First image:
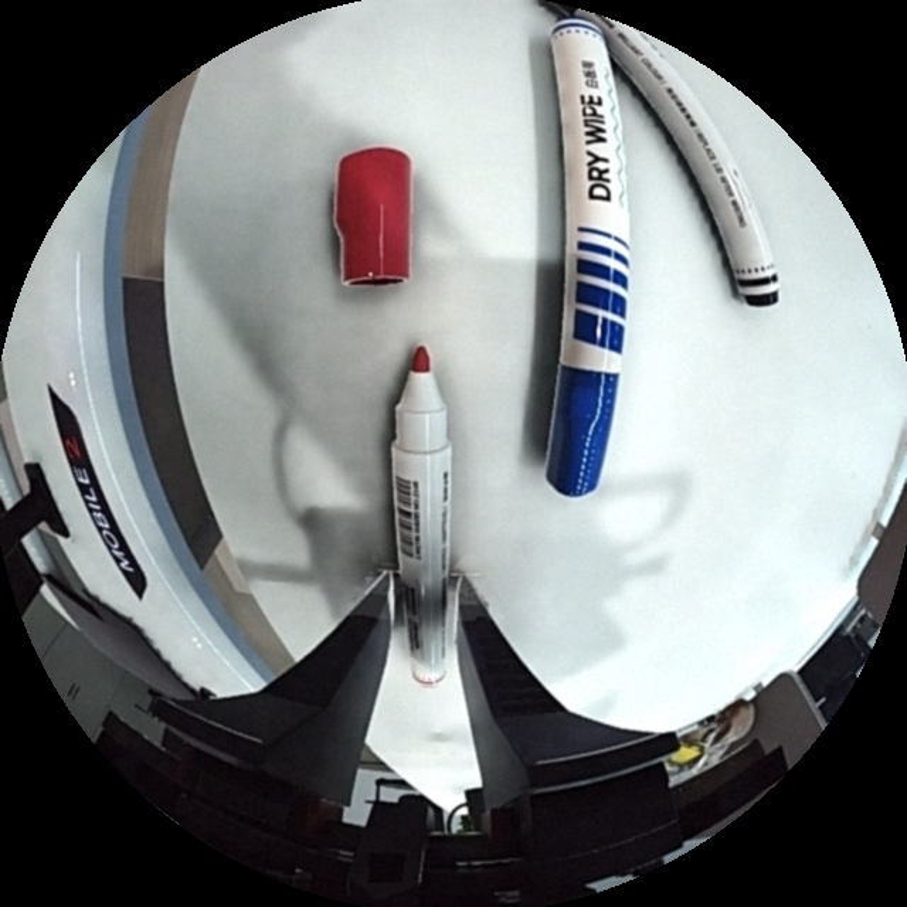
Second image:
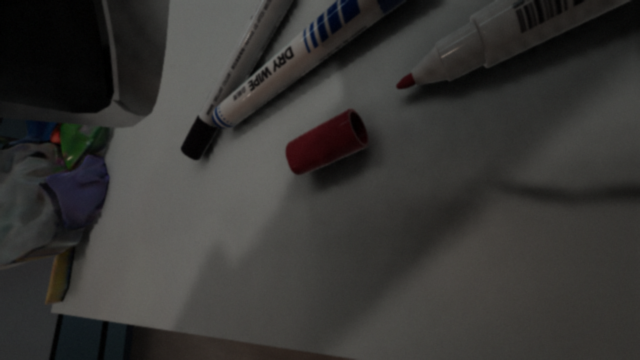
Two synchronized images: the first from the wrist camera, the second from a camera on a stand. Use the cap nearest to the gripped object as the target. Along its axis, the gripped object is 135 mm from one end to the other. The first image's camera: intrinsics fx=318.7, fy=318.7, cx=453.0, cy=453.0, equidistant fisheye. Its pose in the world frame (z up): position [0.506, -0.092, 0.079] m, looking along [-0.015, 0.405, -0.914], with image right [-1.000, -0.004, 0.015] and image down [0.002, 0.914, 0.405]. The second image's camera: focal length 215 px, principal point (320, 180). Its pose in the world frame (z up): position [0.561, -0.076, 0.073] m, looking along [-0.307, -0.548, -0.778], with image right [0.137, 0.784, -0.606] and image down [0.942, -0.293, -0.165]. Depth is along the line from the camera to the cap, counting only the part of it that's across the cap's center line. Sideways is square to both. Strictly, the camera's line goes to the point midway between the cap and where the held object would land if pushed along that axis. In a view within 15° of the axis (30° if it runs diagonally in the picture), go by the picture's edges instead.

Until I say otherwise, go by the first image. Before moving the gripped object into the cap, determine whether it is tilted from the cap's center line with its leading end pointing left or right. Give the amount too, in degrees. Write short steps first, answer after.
Leading end at (421, 345)
50 mm back along its center line: (422, 531)
If it were straight, that would be at (427, 527)
The difference has a component of 5.4 px left
At about 3.5 px/mm, that's 5.4 / 3.5 = 1.5 mm
Its rear end leans asin(1.5 / 50) = 2° that way, so its leading end points right
Answer: Right, 2°

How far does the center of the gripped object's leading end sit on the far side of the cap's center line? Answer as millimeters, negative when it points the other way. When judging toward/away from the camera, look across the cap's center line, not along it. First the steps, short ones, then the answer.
The first image: leading end at (421, 345), cap at (376, 281)
The second image: leading end at (396, 87), cap at (359, 127)
Let g be the gap along the axis, d the offset away from the first image's camera, and s the offset to the right in the first image
s ≈ 9.9 mm
In the first image it looks 15.0 mm out along the axis: 0.99 g + 0.13 d - 0.01 s = 15.0
In the second image it looks -6.8 mm across the axis (down is positive): 0.64 d - 0.77 s = -6.8
Solving: g = 15.1 mm, d = 1.3 mm
Answer: 1.3

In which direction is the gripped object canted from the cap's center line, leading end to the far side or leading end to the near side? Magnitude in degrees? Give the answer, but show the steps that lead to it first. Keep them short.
If it were straight, the gripped object would be seen about 95° from end-on
It's seen about 93° from end-on
Its rear end leans 95 - 93 = 2° to the near side, so its leading end points to the far side
Answer: Far side, 2°

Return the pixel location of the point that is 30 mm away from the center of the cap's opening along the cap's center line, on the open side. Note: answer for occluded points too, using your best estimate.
(381, 412)

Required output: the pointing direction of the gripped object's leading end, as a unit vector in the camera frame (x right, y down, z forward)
[0.03, -0.93, -0.37]

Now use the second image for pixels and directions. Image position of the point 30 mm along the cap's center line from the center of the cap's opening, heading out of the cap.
(453, 82)

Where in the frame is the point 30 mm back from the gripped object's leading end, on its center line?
(508, 27)

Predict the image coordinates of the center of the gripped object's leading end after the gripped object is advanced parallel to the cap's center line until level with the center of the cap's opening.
(357, 108)

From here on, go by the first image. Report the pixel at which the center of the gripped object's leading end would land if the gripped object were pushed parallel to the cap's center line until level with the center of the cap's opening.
(421, 280)
